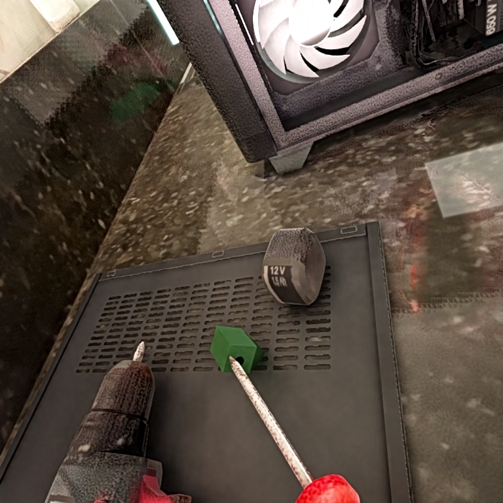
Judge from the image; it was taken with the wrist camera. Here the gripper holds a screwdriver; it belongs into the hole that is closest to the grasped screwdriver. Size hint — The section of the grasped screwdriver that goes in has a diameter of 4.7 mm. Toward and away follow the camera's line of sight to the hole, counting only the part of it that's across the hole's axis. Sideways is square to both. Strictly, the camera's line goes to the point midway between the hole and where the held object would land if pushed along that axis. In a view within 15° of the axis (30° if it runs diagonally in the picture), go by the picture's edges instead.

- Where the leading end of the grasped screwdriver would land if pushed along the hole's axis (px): x=227, y=353

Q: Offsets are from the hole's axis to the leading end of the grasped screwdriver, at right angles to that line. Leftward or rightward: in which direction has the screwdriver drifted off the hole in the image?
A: Leftward

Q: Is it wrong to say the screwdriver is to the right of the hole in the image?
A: Yes
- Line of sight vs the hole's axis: 36°

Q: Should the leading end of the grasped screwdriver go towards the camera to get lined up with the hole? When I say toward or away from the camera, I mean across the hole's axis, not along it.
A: No

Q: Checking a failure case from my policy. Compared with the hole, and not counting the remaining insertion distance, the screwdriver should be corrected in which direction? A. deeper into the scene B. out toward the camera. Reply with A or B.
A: A
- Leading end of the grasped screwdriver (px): x=230, y=357
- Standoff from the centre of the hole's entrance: 4.2 mm

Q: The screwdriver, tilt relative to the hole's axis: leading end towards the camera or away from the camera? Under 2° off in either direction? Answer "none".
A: Towards

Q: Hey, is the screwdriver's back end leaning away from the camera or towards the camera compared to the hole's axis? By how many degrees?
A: 4° away
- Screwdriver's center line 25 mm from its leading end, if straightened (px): x=245, y=380
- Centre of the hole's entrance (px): x=239, y=361
